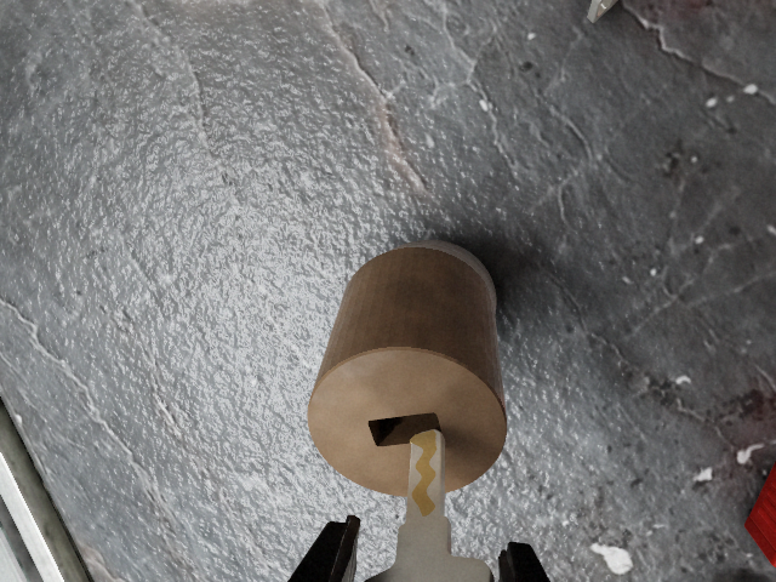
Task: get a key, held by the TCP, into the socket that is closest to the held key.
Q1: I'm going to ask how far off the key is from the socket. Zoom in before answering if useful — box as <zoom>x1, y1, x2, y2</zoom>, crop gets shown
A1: <zoom>290, 342, 530, 582</zoom>
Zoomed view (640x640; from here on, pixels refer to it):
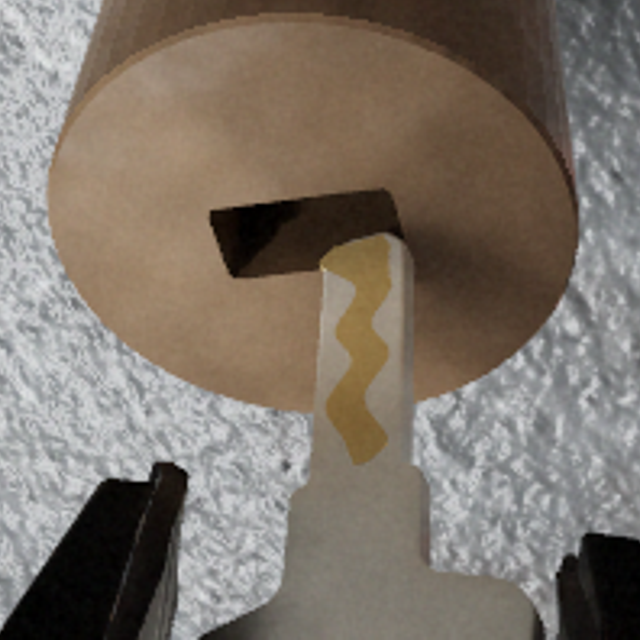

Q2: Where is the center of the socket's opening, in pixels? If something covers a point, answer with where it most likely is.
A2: x=308, y=235

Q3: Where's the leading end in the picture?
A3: x=367, y=245

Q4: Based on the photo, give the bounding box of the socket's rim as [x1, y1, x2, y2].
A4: [205, 186, 410, 280]

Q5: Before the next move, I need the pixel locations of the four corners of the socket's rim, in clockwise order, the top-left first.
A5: x=205, y=209, x=390, y=186, x=410, y=260, x=230, y=280

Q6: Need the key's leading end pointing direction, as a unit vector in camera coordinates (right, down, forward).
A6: [0.09, -0.50, 0.86]

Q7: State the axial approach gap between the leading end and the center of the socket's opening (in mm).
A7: 0.9 mm

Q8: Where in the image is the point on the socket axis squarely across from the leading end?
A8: x=307, y=243

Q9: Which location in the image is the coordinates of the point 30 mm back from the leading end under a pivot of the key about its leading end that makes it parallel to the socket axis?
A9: x=348, y=585

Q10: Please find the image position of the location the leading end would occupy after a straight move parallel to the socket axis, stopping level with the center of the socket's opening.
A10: x=367, y=237

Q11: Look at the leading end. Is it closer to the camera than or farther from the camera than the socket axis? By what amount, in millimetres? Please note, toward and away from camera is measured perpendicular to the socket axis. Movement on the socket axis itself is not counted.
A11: closer, 0.3 mm

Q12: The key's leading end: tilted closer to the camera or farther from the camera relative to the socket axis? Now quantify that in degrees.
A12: 0°

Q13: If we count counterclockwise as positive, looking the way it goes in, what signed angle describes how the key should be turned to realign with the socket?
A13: -10°

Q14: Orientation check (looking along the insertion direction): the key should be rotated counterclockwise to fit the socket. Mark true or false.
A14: False

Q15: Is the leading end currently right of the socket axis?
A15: yes

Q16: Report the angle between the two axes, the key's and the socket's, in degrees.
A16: 0°
